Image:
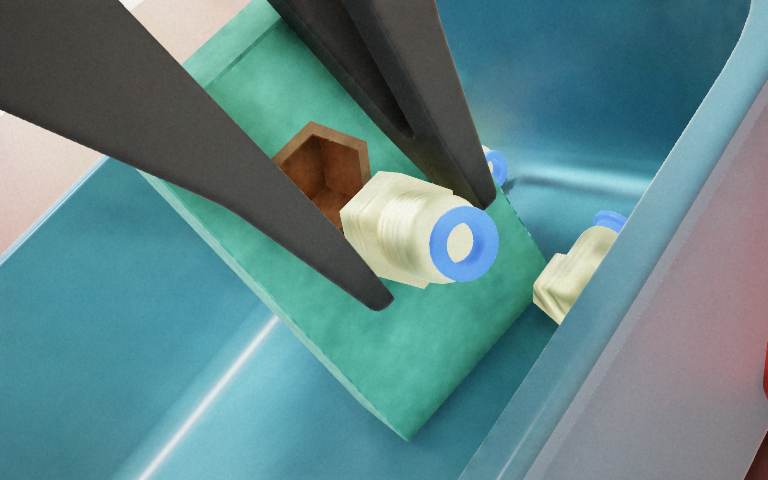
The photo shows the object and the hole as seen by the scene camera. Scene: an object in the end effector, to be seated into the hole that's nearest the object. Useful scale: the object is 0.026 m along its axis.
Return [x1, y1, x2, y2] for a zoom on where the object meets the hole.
[130, 0, 530, 400]
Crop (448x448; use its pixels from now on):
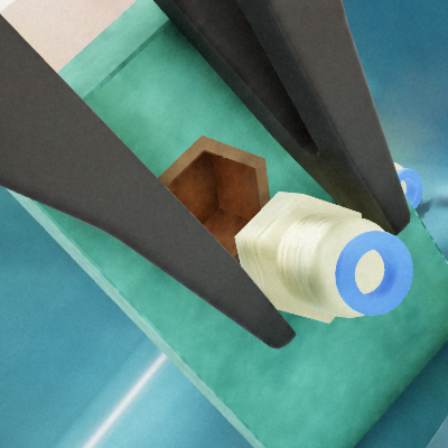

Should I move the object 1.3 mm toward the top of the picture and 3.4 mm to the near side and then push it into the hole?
No. Tilt the object's tail end 5° toward the bottom of the picture and 11° to the far side, pivoting on its leading end. Then make that move, and push it straight in.

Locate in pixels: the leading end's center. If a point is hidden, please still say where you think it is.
(289, 253)

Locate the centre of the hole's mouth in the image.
(213, 210)

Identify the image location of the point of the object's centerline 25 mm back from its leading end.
(374, 273)

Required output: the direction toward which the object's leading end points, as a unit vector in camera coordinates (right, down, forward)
[-0.41, -0.11, 0.90]

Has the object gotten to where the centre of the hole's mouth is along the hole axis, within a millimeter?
no

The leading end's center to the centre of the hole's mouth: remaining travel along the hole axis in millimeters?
19.6 mm

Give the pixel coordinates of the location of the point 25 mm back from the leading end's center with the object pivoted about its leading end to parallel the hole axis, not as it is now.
(395, 300)

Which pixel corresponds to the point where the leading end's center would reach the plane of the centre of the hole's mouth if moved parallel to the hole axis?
(226, 225)
